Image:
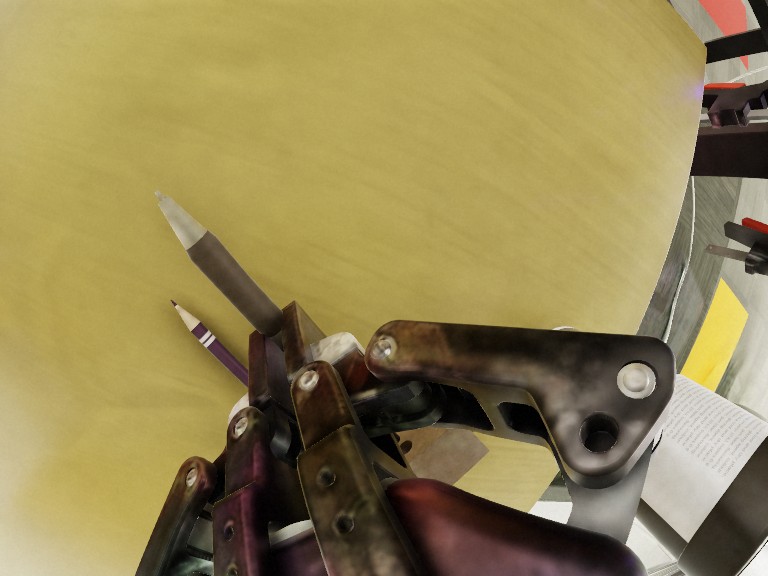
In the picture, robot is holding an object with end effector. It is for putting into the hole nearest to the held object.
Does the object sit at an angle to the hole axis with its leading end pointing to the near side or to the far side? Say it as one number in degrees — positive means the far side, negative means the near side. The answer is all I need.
16

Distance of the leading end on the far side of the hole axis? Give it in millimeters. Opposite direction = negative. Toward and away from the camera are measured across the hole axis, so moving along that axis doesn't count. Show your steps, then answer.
Leading end at [395, 440], hole at [405, 447]
Gap along the axis ≈ 6.0 mm
Pushed straight in, it lands at [402, 446]
Its miss has a component of 2.2 px to the far side
Scale that way ≈ 1.26 px/mm
Offset = 2.2 / 1.26 = 1.7 mm
Answer: 1.7
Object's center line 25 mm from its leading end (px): [367, 415]
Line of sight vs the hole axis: 52°
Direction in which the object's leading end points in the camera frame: [0.48, 0.69, 0.53]
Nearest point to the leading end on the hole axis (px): [397, 441]
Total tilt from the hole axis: 16°
